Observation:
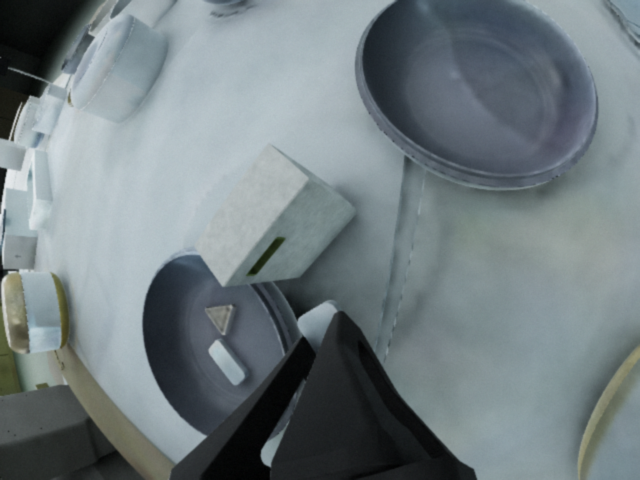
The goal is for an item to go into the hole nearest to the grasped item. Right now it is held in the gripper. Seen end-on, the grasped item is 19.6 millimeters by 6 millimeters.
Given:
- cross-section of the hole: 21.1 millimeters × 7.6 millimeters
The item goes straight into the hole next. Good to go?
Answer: Not yet. Swing the item's back end 11° right and 11° closer to the camera, pivoting on its leading end. Shift the item 0.6 mm left and 4.7 mm closer to the camera. Then push it straight in.
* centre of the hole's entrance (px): x=265, y=257
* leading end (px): x=313, y=308
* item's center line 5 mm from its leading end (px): x=319, y=318
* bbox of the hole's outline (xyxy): [246, 238, 284, 274]
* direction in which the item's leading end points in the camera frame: [-0.53, -0.83, 0.16]
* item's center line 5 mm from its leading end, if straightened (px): x=321, y=317
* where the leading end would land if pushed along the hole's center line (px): x=269, y=259
